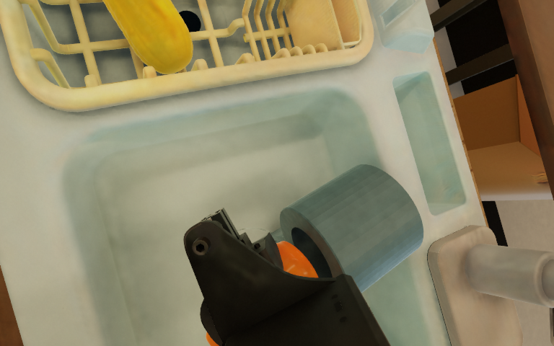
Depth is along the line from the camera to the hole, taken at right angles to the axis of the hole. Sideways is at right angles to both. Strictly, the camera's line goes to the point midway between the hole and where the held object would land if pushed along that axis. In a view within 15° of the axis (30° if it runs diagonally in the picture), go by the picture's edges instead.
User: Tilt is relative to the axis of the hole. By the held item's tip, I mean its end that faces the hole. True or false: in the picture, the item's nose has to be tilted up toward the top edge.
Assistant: False
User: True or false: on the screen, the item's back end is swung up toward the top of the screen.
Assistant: False
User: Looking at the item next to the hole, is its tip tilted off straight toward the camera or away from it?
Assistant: Its tip is tilted off away from the camera.
